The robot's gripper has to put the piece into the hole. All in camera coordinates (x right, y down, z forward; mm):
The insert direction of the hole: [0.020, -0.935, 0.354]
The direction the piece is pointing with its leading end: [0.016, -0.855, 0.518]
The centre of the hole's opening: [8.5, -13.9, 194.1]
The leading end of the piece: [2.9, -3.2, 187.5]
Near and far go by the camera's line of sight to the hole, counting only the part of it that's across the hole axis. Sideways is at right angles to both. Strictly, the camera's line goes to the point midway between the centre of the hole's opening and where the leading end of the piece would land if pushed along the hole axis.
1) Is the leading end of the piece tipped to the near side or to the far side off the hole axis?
far side

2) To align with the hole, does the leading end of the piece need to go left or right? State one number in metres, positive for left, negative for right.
-0.0053

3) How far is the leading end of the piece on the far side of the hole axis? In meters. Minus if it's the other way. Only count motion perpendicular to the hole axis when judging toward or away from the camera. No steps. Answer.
-0.0025

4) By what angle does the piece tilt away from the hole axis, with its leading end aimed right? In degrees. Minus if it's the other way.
0
